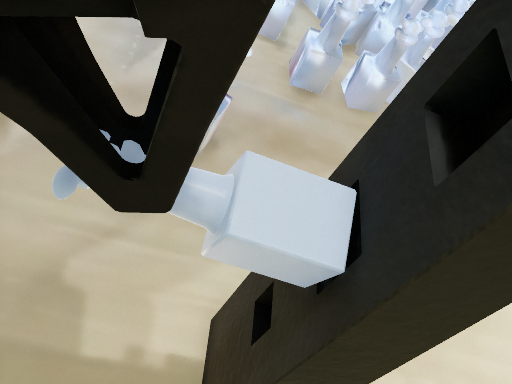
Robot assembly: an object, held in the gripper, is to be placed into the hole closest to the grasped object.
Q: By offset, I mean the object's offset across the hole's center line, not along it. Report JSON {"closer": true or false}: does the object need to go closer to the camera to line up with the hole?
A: {"closer": true}

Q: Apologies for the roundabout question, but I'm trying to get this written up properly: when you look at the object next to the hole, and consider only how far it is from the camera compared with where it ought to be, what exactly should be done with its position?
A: Move it closer to the camera

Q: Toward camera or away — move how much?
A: 2 mm toward the camera.

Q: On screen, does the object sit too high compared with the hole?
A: No

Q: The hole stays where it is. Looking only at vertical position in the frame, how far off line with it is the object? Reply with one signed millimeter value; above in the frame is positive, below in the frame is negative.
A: -1 mm

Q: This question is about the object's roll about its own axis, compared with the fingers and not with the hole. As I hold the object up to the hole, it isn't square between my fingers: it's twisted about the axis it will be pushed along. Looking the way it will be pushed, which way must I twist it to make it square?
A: Counterclockwise

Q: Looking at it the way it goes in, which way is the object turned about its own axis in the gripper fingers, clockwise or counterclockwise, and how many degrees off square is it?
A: 23° clockwise

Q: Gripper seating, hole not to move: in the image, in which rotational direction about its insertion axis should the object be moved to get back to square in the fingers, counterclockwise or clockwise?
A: Counterclockwise

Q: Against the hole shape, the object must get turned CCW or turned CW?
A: CCW

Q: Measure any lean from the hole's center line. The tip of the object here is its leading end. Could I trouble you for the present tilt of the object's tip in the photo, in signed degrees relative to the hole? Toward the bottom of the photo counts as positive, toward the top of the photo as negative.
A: +2°
